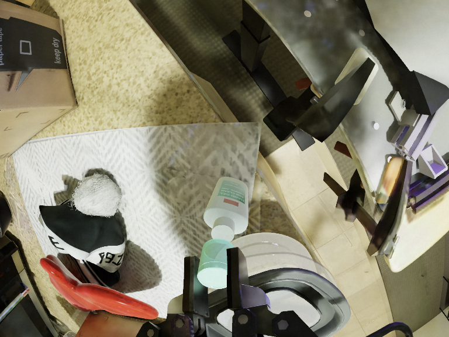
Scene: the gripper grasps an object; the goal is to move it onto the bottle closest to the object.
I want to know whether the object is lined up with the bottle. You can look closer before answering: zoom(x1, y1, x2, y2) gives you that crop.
zoom(180, 190, 280, 290)
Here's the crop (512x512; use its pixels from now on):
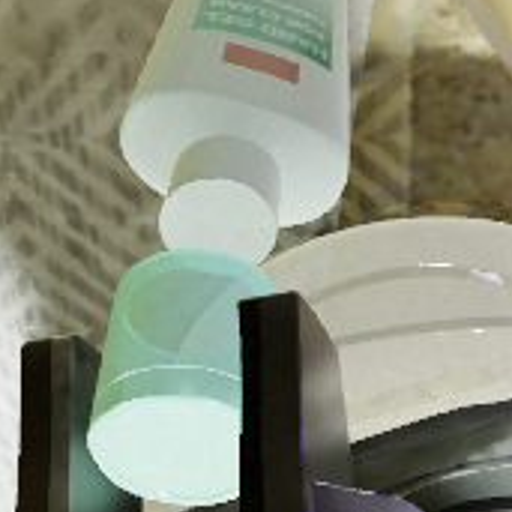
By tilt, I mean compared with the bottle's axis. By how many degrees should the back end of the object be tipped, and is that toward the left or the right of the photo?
4°, toward the left.
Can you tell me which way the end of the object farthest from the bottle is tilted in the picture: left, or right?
Right
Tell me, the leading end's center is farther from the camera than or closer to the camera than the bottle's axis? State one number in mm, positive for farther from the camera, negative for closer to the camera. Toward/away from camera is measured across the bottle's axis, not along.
0.0
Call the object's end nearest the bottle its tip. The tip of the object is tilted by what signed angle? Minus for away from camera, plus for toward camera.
+7°
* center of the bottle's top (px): [217, 227]
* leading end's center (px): [198, 306]
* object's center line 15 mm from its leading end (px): [189, 390]
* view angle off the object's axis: 46°
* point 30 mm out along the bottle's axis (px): [191, 357]
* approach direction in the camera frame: [0.10, -0.29, 0.95]
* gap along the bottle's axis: 19.4 mm
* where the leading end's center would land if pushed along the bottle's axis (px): [214, 227]
